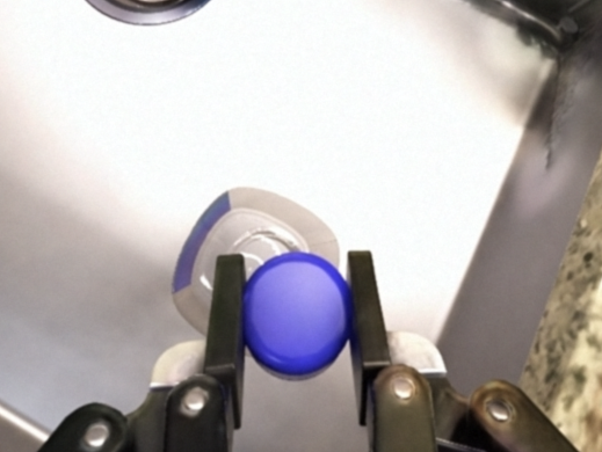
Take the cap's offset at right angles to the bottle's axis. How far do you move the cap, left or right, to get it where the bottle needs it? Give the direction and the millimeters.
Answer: 8 mm left
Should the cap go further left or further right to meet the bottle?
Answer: left
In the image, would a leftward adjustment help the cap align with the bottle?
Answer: Yes
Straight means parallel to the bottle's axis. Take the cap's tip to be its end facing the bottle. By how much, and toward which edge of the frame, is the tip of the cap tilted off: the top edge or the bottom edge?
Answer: 15° toward the bottom edge
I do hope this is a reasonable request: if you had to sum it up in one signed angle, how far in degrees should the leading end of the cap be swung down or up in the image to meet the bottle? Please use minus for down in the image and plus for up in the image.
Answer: +15°
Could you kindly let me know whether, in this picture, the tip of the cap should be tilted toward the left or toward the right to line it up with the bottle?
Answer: The tip should be tilted toward the left.
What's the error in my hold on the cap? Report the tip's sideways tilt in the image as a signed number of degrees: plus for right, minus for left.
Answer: 5°
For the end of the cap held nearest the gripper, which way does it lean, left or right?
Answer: left
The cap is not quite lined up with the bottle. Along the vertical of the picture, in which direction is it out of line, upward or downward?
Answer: Downward
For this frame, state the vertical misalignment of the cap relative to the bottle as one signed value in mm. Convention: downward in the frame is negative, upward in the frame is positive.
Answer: -14 mm
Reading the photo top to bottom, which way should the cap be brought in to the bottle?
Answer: Toward the top
